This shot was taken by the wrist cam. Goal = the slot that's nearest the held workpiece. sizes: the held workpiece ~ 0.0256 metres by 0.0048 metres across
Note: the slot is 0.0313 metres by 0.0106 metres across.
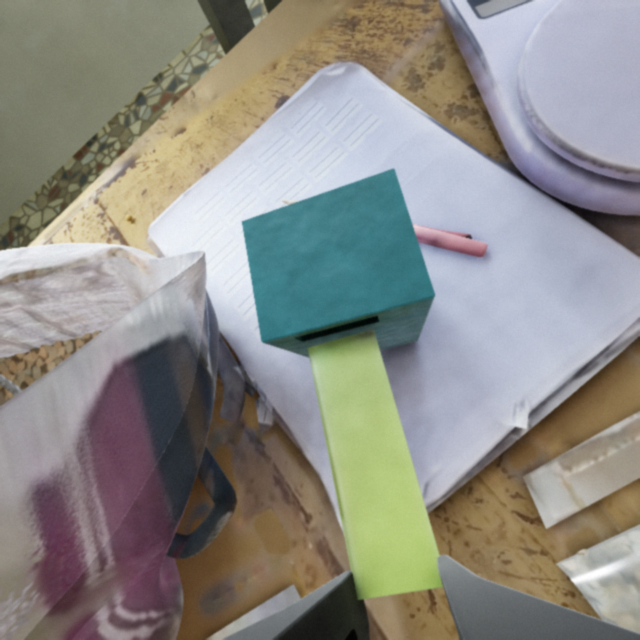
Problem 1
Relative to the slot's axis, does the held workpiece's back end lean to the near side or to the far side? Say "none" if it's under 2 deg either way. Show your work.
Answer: Leading end at [341, 340]
50 mm back along its center line: [376, 487]
If it were straight, that would be at [374, 483]
The difference has a component of 6.4 px to the near side
At about 0.85 px/mm, that's 6.4 / 0.85 = 7.5 mm
Its back end leans asin(7.5 / 50) = 9° that way, so its leading end points to the far side
So: near side
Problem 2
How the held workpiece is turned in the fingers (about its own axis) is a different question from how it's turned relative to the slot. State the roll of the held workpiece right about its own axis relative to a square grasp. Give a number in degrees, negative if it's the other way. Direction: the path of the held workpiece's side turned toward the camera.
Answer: 2
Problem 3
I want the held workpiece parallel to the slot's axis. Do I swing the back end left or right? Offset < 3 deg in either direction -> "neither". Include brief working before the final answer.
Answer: Leading end at [341, 340]
50 mm back along its center line: [376, 487]
If it were straight, that would be at [374, 483]
The difference has a component of 1.5 px right
At about 3.08 px/mm, that's 1.5 / 3.08 = 0.5 mm
Its back end leans asin(0.5 / 50) = 1° that way, so its leading end points left
So: neither
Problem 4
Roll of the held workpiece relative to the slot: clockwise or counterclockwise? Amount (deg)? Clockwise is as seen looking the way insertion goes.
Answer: 2 deg clockwise
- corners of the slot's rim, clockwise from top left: [293, 337], [377, 315], [379, 321], [302, 341]
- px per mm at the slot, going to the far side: 0.6
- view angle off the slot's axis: 78 deg
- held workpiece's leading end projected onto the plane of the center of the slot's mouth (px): [338, 330]
